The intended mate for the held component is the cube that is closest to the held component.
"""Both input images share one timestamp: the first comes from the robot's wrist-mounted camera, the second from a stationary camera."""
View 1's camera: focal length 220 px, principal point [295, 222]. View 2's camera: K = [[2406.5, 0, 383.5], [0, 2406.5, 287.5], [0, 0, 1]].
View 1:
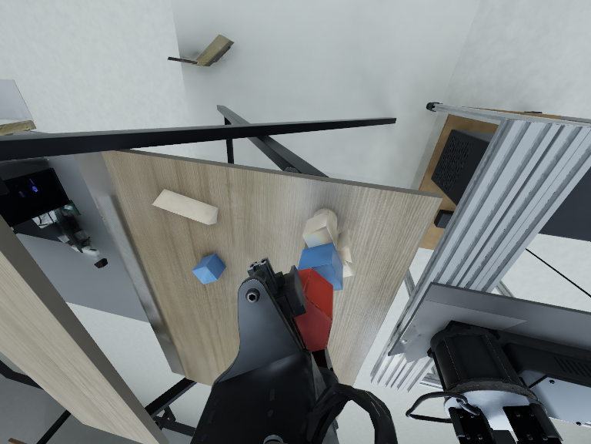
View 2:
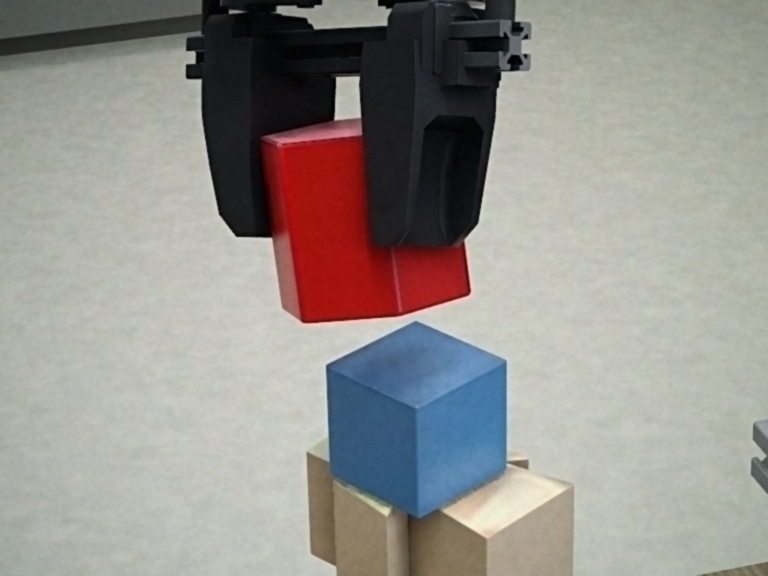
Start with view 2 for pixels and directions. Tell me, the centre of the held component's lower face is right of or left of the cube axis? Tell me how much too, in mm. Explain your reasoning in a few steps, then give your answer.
Leading end at [375, 303], cube at [416, 361]
Gap along the axis ≈ 16.7 mm
Pushed straight on, it lands at [377, 367]
Its miss has a component of 38.5 px left
Scale that way ≈ 4.32 px/mm
Offset = 38.5 / 4.32 = 8.9 mm
=> 8.9 mm left

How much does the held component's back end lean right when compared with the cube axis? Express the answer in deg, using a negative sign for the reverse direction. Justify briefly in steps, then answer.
Leading end at [375, 303]
30 mm back along its center line: [358, 173]
If it were straight, that would be at [372, 182]
The difference has a component of 13.9 px left
At about 4.46 px/mm, that's 13.9 / 4.46 = 3.1 mm
Its back end leans asin(3.1 / 30) = 6° that way, so its leading end points right
=> -6

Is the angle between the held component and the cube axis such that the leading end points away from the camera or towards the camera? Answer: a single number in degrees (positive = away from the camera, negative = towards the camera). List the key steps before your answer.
If it were straight, the held component would be seen about 63° from end-on
It's seen about 80° from end-on
Its back end leans 80 - 63 = 17° away from the camera, so its leading end points towards the camera
=> -17

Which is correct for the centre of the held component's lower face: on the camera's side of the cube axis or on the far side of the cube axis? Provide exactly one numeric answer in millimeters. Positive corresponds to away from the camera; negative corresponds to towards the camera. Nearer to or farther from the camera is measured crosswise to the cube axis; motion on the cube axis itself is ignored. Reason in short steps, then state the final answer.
View 2: leading end at [375, 303], cube at [416, 361]
View 1: leading end at [306, 293], cube at [319, 280]
Let g be the gap along the axis, d the offset away from view 2's camera, and s the offset to the right in view 2
s ≈ -8.9 mm
In view 2 it looks 13.6 mm out along the axis: 0.88 g + 0.48 d = 13.6
In view 1 it looks 11.4 mm out along the axis: 0.71 g - 0.67 d + 0.22 s = 11.4
Solving: g = 16.7 mm, d = -2.3 mm
=> -2.3

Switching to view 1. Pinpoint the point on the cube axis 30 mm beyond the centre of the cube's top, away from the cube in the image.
[315, 310]

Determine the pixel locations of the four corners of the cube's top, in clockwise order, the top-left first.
[296, 270], [331, 263], [343, 290], [309, 295]

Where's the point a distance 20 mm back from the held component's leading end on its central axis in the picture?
[302, 307]

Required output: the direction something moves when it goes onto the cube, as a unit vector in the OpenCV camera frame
[0.19, -0.50, 0.84]

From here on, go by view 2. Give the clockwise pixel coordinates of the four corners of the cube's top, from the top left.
[323, 364], [415, 318], [509, 359], [416, 407]

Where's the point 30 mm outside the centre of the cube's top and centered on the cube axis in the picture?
[413, 245]

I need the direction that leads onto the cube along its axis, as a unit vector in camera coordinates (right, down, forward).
[0.03, 0.89, 0.45]

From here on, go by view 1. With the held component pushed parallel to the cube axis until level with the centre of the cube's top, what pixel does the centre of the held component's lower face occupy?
[309, 277]
